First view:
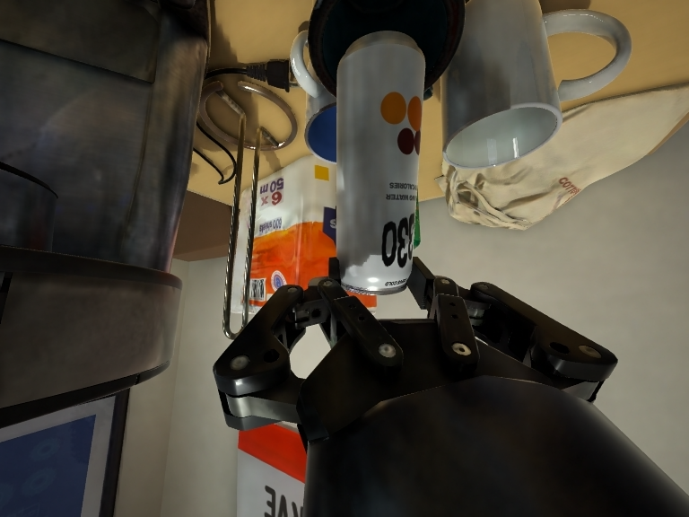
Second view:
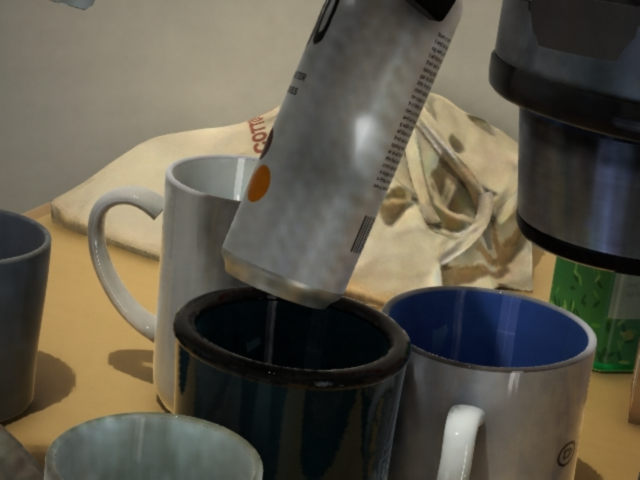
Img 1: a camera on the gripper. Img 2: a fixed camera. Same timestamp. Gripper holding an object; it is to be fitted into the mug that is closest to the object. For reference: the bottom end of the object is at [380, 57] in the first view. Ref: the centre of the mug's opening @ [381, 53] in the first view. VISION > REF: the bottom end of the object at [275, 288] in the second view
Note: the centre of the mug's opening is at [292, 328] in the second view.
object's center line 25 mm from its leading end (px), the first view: [379, 101]
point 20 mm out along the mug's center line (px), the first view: [382, 77]
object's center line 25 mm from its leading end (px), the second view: [297, 233]
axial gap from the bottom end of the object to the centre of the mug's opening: 21 mm
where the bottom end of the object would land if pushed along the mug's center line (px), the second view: [269, 336]
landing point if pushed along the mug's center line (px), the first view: [379, 29]

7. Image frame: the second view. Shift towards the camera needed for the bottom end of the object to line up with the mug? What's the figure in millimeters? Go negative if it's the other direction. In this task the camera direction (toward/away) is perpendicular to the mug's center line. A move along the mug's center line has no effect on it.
-12

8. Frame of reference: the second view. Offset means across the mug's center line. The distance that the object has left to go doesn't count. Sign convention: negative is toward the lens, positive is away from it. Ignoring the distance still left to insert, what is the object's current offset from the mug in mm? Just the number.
-12

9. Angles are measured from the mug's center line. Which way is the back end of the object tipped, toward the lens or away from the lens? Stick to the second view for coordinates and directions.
Away from the lens

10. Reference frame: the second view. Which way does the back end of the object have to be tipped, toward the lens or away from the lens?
Toward the lens

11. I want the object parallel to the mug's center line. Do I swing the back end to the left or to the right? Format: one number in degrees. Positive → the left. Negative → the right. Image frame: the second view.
15

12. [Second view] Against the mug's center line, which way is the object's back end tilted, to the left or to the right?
right

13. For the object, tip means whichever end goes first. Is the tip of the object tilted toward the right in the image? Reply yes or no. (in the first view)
yes

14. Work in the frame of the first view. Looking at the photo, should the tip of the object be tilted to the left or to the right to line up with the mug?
To the left.
